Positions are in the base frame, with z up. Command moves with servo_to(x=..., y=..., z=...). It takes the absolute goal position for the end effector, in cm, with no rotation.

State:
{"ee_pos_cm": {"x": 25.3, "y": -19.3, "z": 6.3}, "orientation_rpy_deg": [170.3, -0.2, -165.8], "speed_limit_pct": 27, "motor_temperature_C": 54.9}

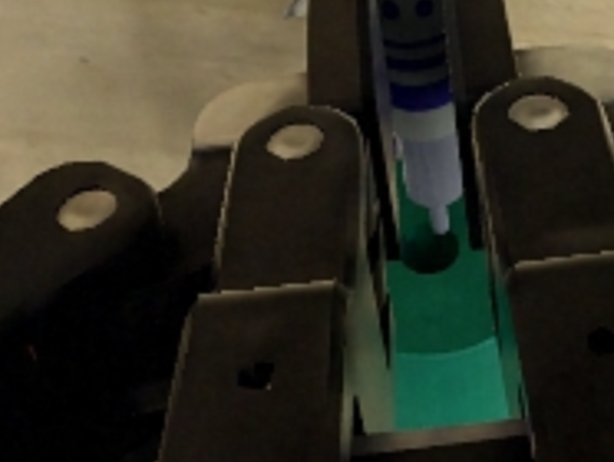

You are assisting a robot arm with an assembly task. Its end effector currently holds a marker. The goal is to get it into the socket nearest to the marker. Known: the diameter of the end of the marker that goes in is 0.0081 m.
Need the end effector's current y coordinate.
-19.3 cm
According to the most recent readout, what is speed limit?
27%
